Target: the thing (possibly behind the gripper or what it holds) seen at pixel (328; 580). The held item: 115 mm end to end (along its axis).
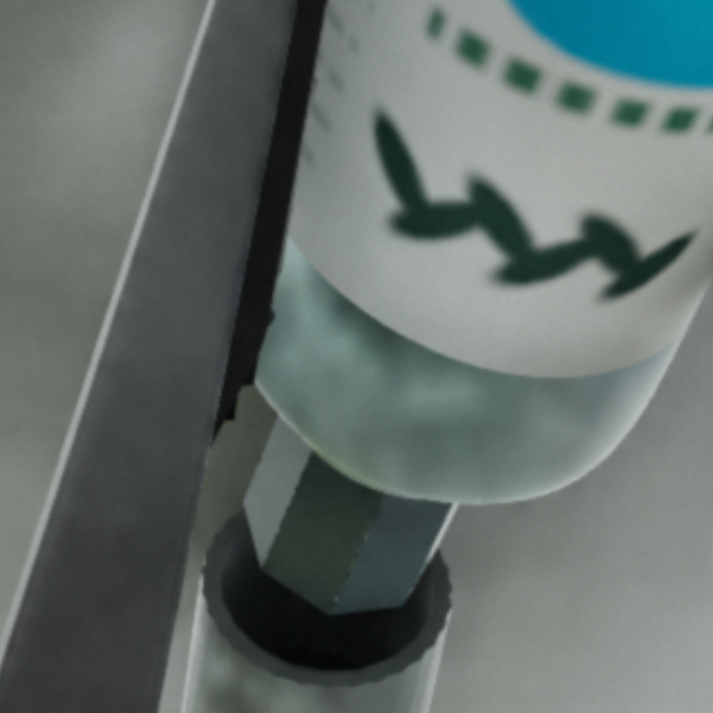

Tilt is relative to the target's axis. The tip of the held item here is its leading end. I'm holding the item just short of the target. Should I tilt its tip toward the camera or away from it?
Toward the camera.
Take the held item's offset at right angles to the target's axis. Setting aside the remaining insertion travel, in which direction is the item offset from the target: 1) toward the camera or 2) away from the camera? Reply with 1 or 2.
2
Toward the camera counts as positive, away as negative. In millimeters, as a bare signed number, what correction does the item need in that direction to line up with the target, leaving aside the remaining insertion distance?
1.9
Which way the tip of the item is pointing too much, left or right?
It points too much to the left.
